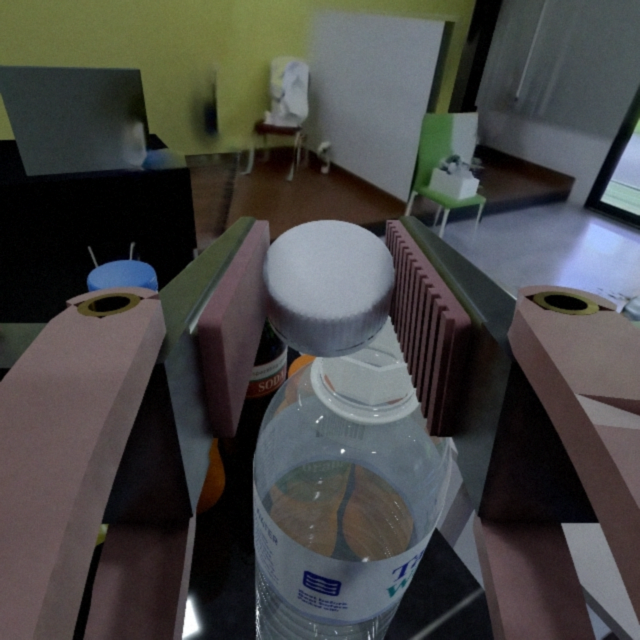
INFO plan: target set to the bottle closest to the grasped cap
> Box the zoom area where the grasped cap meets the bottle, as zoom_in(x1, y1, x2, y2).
zoom_in(170, 150, 520, 500)
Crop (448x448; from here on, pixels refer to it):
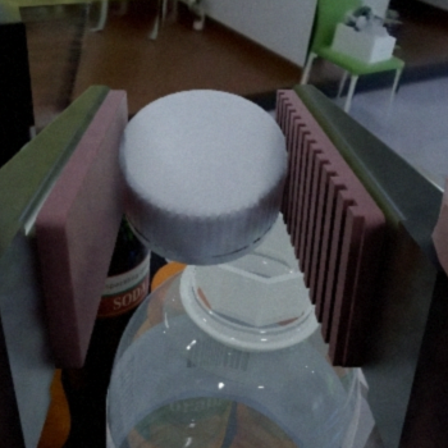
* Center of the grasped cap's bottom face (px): (201, 198)
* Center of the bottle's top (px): (262, 241)
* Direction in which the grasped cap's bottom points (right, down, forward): [0.01, 0.57, 0.82]
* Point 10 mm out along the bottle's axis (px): (270, 200)
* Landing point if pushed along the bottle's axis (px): (198, 231)
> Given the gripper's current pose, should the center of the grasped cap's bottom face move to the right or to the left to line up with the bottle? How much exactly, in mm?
13.0 mm right
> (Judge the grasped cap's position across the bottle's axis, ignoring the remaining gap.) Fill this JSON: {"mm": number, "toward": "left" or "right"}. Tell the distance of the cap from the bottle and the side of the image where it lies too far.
{"mm": 13.0, "toward": "left"}
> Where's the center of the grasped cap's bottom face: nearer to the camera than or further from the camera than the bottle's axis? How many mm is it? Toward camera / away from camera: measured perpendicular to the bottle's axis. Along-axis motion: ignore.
0.0 mm
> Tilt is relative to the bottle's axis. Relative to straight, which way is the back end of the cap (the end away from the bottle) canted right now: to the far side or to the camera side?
Camera side
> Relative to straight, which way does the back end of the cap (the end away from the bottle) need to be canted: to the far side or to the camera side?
Far side
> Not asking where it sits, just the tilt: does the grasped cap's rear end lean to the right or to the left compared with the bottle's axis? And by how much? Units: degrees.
2 degrees left
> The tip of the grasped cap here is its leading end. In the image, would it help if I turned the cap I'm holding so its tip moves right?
No
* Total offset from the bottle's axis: 13.0 mm
